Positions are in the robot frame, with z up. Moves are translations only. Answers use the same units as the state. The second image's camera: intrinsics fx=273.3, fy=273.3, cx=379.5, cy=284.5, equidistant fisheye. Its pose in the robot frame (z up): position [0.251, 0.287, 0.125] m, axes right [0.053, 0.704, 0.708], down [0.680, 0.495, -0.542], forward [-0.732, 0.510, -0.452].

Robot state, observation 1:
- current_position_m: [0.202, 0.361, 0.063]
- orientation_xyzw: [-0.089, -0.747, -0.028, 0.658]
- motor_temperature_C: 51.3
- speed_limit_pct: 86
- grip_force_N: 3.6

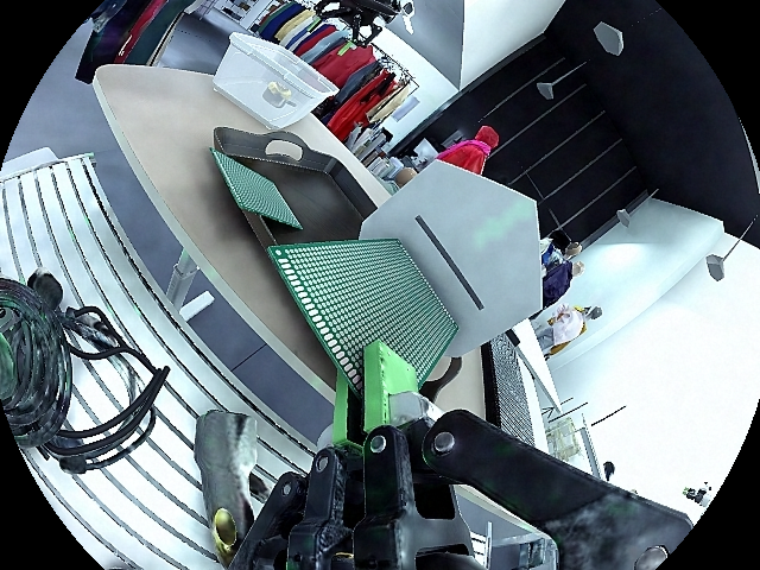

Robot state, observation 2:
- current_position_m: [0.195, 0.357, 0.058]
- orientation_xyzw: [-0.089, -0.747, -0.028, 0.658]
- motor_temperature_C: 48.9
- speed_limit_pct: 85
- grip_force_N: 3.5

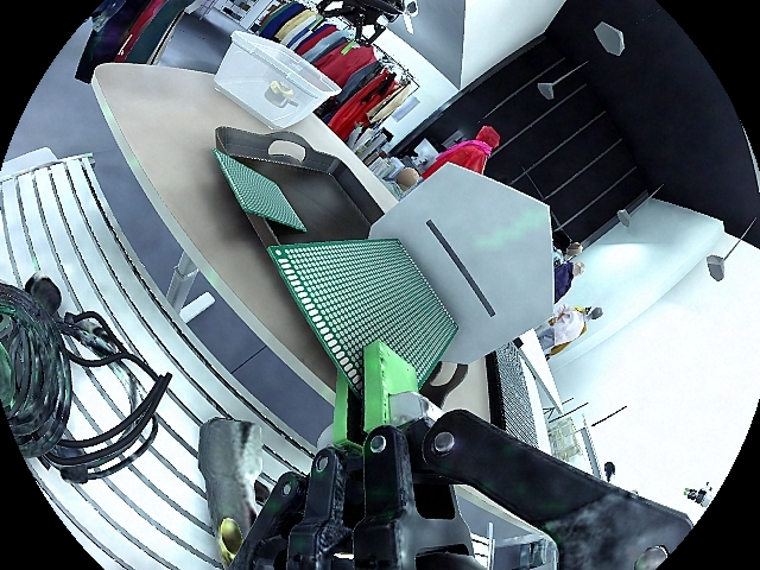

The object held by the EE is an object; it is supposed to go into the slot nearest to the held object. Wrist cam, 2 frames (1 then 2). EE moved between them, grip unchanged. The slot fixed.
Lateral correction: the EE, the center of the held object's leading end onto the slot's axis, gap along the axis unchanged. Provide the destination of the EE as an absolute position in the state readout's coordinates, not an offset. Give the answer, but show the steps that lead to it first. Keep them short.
Now at [0.195, 0.357, 0.058]
Move by [0.003, 0.004, 0.026]
x: 0.195 + 0.003 = 0.198
y: 0.357 + 0.004 = 0.361
z: 0.058 + 0.026 = 0.084
Answer: [0.198, 0.361, 0.084]
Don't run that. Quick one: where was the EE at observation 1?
[0.202, 0.361, 0.063]
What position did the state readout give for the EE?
[0.195, 0.357, 0.058]
